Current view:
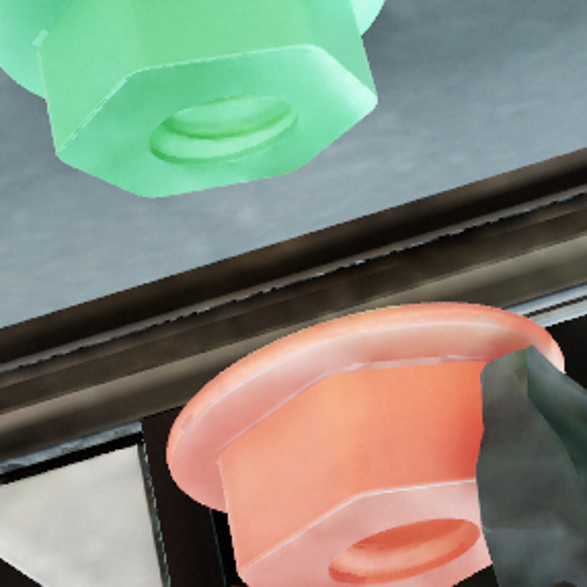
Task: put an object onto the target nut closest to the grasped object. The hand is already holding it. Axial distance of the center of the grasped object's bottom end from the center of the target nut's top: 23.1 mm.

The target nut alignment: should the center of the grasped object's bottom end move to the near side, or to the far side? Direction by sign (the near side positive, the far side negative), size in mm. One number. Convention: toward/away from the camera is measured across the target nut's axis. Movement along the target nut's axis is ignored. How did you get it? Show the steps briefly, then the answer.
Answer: Leading end at x=369, y=409, target nut at x=224, y=133
Gap along the axis ≈ 23.1 mm
Pushed straight on, it lands at x=307, y=169
Its miss has a component of 53.8 px to the far side
Scale that way ≈ 4.6 px/mm
Offset = 53.8 / 4.6 = 11.7 mm
=> 11.7

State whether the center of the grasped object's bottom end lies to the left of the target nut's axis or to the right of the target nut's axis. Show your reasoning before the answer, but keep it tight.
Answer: Leading end at x=369, y=409, target nut at x=224, y=133
Gap along the axis ≈ 23.1 mm
Pushed straight on, it lands at x=307, y=169
Its miss has a component of 71.5 px right
Scale that way ≈ 11.48 px/mm
Offset = 71.5 / 11.48 = 6.2 mm
=> Right

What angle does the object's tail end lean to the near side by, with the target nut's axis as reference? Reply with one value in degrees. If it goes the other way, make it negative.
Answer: 15

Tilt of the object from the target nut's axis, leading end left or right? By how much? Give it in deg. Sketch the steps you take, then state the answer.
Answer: Leading end at x=369, y=409
10 mm back along its center line: x=396, y=519
If it were straight, that would be at x=399, y=526
The difference has a component of 1.5 px left
At about 12.27 px/mm, that's 1.5 / 12.27 = 0.1 mm
Its tail end leans asin(0.1 / 10) = 1° that way, so its leading end points right
=> Right, 1 degree

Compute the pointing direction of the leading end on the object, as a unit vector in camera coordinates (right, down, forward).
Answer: [-0.26, -0.77, 0.58]
